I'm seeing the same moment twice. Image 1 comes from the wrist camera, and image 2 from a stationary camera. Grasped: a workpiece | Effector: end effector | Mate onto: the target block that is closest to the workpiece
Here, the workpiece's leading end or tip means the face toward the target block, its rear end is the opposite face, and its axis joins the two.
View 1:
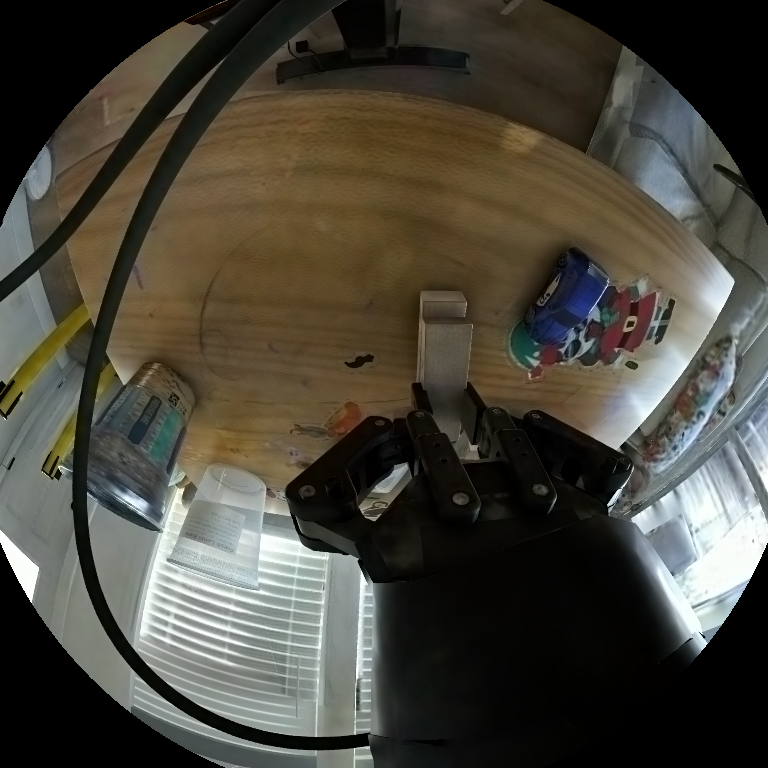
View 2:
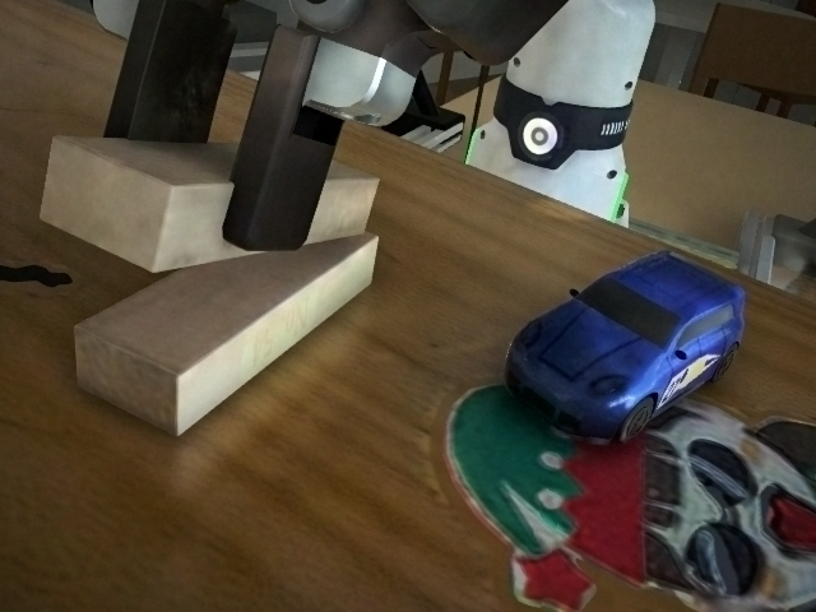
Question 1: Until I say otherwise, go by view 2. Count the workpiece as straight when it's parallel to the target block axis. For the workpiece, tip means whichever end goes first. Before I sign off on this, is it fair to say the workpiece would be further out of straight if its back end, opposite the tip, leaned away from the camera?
Yes
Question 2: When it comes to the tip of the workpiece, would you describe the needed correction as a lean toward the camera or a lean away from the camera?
Away
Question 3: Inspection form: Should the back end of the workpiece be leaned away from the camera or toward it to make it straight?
The back end should be leaned 12° toward the camera.
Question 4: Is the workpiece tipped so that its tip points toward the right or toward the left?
Its tip points toward the left.
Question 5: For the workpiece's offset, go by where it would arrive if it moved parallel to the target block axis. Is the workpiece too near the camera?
Yes
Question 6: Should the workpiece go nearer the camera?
No
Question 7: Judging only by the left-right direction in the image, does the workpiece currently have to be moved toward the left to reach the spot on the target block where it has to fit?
No
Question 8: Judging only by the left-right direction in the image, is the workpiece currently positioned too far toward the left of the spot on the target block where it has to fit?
Yes
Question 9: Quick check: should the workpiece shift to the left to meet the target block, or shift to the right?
It should shift to the right.
